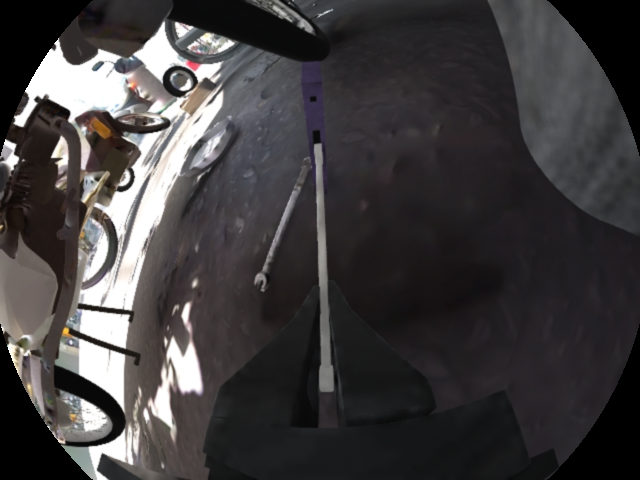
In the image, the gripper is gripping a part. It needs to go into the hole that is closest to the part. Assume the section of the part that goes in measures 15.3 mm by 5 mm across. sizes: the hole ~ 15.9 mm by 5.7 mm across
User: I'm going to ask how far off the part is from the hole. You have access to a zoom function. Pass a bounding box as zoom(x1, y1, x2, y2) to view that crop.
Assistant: zoom(260, 110, 360, 210)
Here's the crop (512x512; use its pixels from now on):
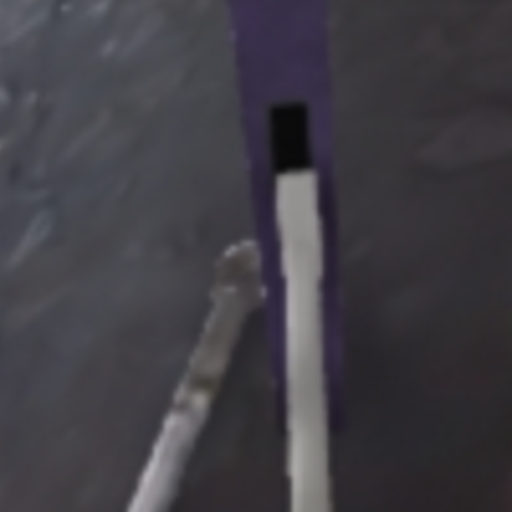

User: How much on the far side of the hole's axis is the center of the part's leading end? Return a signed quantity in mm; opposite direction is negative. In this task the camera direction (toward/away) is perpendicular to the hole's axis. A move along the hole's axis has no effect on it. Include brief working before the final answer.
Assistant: Leading end at [299, 192], hole at [289, 146]
Gap along the axis ≈ 5.9 mm
Pushed straight in, it lands at [297, 166]
Its miss has a component of 20.5 px further from the camera
Scale that way ≈ 5.11 px/mm
Offset = 20.5 / 5.11 = 4.0 mm
So: 4.0

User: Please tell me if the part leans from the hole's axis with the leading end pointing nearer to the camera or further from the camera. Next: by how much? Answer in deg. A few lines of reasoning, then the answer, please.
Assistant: Leading end at [299, 192]
50 mm back along its center line: [309, 463]
If it were straight, that would be at [315, 472]
The difference has a component of 8.9 px nearer to the camera
At about 4.84 px/mm, that's 8.9 / 4.84 = 1.8 mm
Its tail end leans asin(1.8 / 50) = 2° that way, so its leading end points further from the camera
So: Further, 2 deg
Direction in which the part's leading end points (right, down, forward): [-0.03, -0.89, 0.46]
